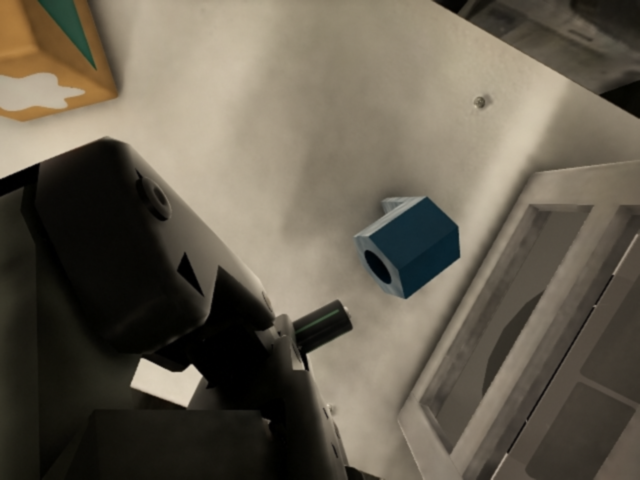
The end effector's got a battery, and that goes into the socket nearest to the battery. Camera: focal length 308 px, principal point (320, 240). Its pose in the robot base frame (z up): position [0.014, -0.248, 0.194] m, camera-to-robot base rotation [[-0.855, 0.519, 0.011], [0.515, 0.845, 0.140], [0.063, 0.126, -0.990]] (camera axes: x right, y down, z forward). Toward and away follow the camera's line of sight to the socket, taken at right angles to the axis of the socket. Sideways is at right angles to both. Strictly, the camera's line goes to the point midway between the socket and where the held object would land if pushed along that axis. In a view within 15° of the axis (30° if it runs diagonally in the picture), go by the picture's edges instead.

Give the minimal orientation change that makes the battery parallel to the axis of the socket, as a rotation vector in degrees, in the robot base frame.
[-1, -11, 6]
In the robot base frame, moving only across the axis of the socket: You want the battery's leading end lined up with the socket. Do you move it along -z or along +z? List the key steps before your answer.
Move down in the image ≈ -8.0 mm, along [-0.09, 0.94, 0.34]
Move farther from the camera ≈ -0.3 mm, along [0.23, 0.35, -0.91]
z: -8.0 × 0.34 + -0.3 × -0.91 = -2.4 mm
=> -z
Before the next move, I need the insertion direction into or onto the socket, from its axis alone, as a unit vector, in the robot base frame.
[-0.97, 0.00, -0.25]
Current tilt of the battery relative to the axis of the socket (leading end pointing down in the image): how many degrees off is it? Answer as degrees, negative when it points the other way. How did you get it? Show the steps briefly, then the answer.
Leading end at (348, 311)
20 mm back along its center line: (306, 333)
If it were straight, that would be at (309, 340)
The difference has a component of 7.8 px up in the image
At about 2.5 px/mm, that's 7.8 / 2.5 = 3.1 mm
Its back end leans asin(3.1 / 20) = 9° that way, so its leading end points down in the image
=> +9
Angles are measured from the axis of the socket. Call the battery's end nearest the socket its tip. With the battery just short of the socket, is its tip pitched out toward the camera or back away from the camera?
Out toward the camera
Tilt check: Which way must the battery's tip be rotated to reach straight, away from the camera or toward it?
The tip must be rotated 8° away from the camera.
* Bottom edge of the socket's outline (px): (390, 283)
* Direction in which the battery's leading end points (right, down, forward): [0.90, -0.44, 0.07]
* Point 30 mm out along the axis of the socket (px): (322, 306)
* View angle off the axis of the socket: 71°
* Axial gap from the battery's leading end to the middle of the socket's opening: 22.1 mm
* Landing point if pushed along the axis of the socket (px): (388, 282)
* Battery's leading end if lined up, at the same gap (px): (337, 295)
